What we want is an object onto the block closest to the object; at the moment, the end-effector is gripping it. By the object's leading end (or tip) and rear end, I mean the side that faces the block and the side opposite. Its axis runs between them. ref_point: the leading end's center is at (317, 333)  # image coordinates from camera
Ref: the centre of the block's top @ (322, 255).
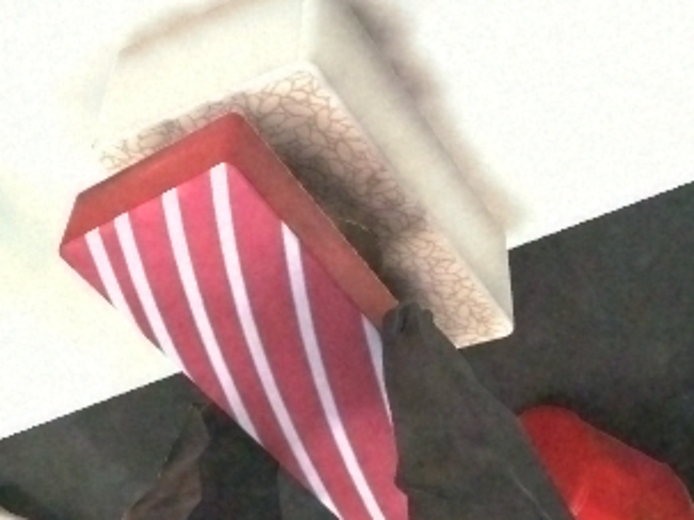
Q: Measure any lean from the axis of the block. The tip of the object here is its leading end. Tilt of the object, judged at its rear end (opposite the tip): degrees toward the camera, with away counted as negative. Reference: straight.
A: 11°
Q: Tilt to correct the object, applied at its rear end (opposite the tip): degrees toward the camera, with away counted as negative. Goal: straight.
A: -11°
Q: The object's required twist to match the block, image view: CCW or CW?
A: CW
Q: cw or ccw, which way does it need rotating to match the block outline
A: cw
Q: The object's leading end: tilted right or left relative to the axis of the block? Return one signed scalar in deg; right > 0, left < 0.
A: -1
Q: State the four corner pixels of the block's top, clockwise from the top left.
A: (79, 155), (308, 64), (521, 337), (330, 385)
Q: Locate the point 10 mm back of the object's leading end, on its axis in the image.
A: (316, 387)
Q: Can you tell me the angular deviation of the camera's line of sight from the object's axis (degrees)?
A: 47 degrees
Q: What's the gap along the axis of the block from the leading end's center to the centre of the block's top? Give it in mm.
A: 14 mm
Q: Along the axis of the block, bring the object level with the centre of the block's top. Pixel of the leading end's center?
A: (322, 255)
